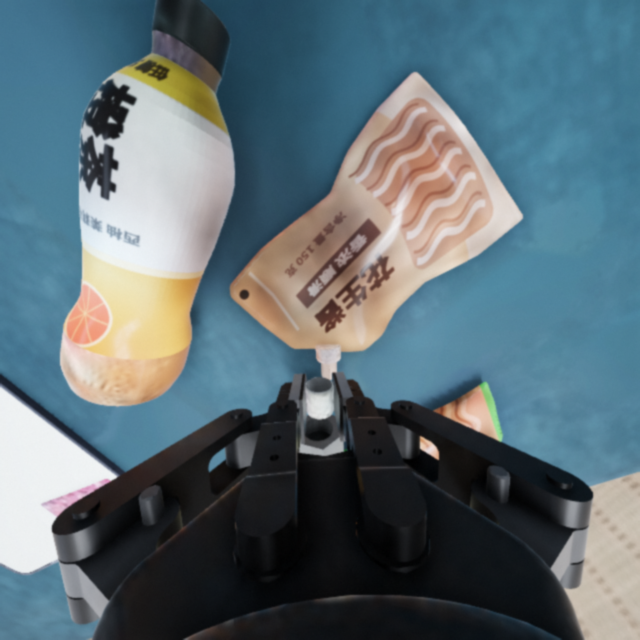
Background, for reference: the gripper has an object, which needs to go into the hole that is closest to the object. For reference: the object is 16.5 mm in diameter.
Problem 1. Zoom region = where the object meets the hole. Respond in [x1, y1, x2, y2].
[260, 370, 370, 480]
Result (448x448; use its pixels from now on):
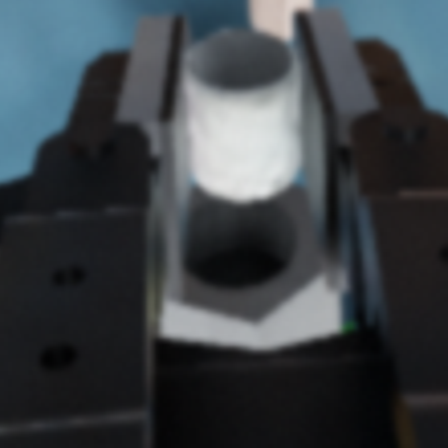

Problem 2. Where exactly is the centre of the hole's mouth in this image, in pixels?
[236, 239]

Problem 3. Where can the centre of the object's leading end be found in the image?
[245, 164]

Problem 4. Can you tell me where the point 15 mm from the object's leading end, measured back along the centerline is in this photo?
[242, 82]

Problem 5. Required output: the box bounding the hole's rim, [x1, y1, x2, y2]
[175, 194, 297, 288]

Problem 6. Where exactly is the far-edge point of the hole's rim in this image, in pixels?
[234, 194]

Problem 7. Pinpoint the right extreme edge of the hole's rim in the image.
[298, 234]

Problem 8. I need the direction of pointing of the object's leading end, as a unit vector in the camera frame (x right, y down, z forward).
[0.03, 0.92, 0.40]

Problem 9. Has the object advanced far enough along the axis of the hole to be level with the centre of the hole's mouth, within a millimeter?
no

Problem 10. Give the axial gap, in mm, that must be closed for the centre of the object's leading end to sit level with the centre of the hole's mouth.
15.3 mm

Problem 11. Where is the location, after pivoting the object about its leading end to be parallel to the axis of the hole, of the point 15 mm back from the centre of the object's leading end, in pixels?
[240, 80]

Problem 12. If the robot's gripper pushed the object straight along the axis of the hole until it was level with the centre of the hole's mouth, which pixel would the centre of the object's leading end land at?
[250, 244]
